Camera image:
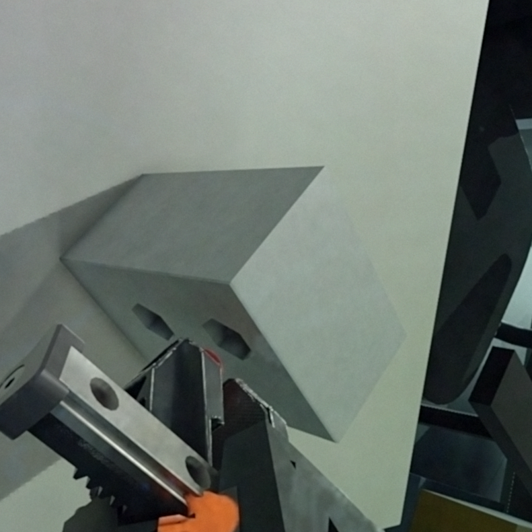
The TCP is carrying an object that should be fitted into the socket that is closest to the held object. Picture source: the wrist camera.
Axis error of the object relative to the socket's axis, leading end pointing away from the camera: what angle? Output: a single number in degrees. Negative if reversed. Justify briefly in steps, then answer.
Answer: If it were straight, the object would be seen about 70° from end-on
It's seen about 79° from end-on
Its tail end leans 79 - 70 = 9° further from the camera, so its leading end points nearer to the camera
Answer: -9
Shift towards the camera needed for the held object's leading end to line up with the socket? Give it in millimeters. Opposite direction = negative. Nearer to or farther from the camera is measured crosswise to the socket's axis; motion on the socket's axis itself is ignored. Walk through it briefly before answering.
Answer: Leading end at (213, 353), socket at (227, 339)
Gap along the axis ≈ 7.5 mm
Pushed straight in, it lands at (228, 334)
Its miss has a component of 5.1 px nearer to the camera
Scale that way ≈ 1.25 px/mm
Offset = 5.1 / 1.25 = 4.1 mm
Answer: -4.1
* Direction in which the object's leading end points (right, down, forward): [0.61, -0.75, 0.25]
